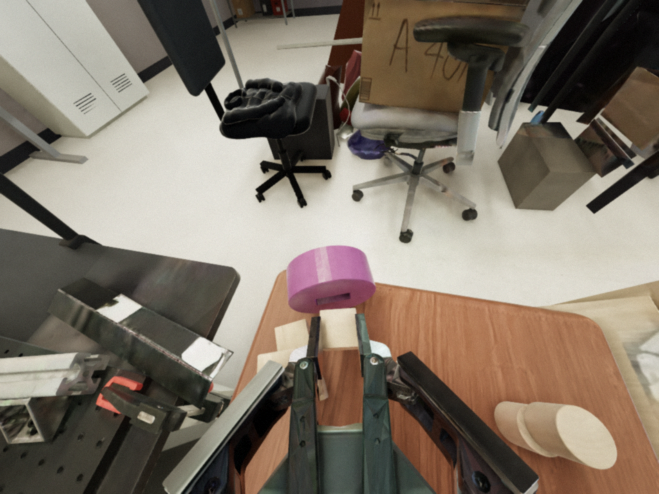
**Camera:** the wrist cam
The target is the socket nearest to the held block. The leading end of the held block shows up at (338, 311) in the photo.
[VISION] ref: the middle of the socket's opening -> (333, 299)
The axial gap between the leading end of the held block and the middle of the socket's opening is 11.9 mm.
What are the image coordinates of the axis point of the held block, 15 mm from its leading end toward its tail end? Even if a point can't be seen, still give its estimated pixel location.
(339, 329)

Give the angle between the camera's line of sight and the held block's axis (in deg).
73.2

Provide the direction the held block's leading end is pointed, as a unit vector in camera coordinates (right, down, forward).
[-0.04, -0.83, 0.55]

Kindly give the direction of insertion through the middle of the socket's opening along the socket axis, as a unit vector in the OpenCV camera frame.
[-0.16, -0.82, 0.54]

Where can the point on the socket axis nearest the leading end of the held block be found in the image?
(335, 312)

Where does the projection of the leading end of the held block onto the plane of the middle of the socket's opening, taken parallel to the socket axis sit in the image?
(335, 297)

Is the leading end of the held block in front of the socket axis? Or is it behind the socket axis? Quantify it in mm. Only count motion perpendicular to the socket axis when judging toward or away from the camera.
Hard to tell from this view: probably between 9.0 mm in front and 3.0 mm behind. I'd look again from closer, or from another side.

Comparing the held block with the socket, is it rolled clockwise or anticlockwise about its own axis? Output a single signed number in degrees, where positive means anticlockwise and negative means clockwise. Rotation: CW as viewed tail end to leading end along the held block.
0.6

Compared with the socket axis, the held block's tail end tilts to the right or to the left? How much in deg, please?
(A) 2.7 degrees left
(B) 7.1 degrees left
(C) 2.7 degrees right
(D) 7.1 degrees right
B

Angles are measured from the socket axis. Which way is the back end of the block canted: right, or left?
It's canted left.

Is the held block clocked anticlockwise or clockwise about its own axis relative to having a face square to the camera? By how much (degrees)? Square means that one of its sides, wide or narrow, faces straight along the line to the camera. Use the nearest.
2.8 degrees anticlockwise

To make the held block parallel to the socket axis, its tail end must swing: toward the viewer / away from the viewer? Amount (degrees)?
0.9 degrees away

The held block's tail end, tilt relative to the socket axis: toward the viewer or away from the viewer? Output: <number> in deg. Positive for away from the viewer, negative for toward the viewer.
-0.9
